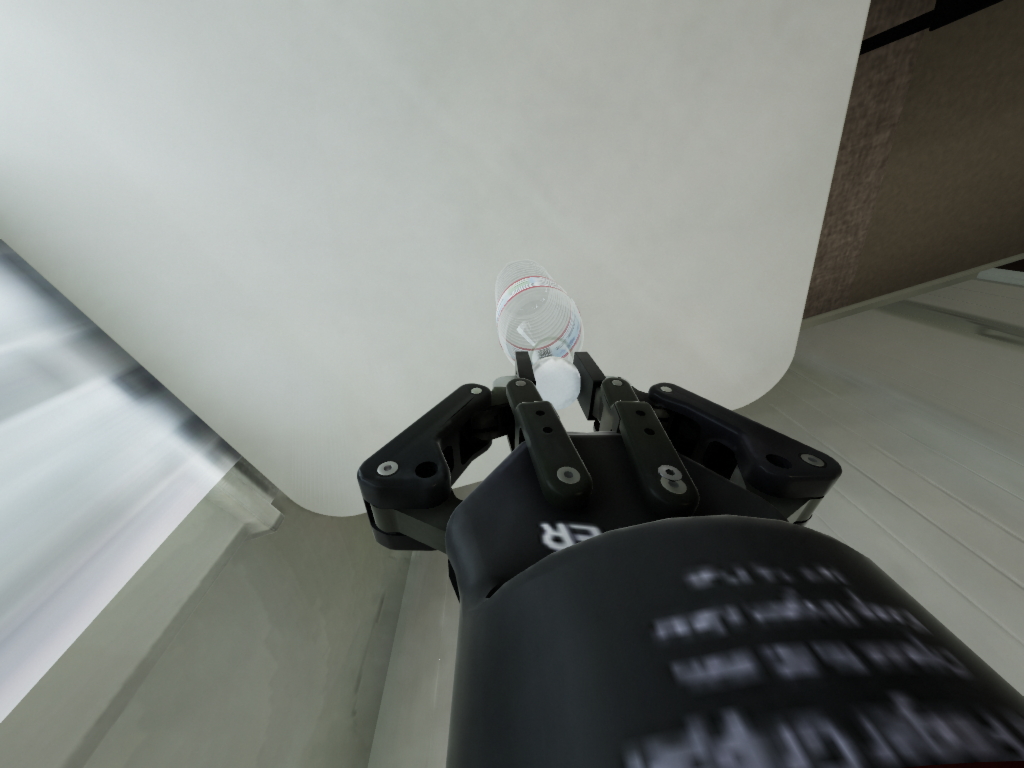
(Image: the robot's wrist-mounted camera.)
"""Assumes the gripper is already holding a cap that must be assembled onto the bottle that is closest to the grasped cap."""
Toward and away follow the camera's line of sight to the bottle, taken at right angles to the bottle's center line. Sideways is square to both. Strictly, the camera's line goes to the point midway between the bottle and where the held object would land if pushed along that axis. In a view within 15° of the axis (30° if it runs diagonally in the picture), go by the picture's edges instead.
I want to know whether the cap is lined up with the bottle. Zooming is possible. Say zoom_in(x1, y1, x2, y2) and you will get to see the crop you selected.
zoom_in(510, 320, 610, 420)
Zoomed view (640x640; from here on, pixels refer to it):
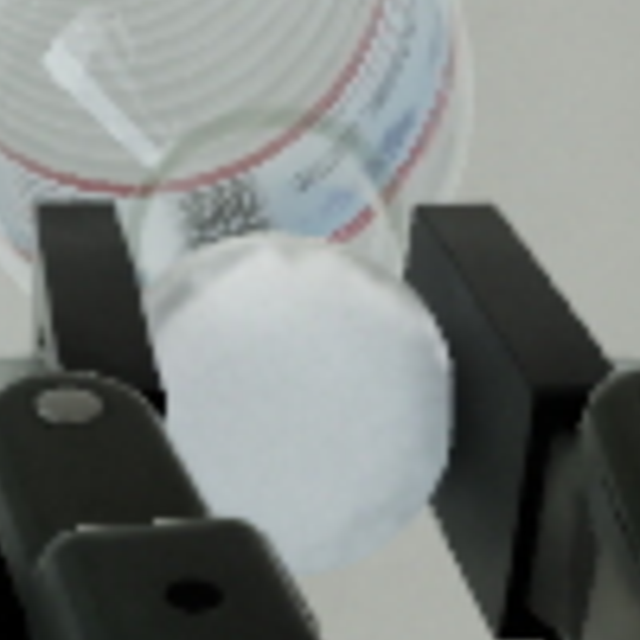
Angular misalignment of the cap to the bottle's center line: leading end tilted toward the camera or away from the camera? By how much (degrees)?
away, 25.1°
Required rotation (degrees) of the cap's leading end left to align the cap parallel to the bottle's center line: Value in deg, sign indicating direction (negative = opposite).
-9.5
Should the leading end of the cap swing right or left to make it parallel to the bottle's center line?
right
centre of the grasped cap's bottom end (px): (265, 400)
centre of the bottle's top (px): (283, 289)
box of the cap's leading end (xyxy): [100, 233, 428, 563]
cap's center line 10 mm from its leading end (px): (289, 409)
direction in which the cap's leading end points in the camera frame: [-0.06, -0.08, 0.99]
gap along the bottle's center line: 17.0 mm
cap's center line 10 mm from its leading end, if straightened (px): (288, 463)
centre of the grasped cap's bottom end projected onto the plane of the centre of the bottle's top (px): (231, 305)
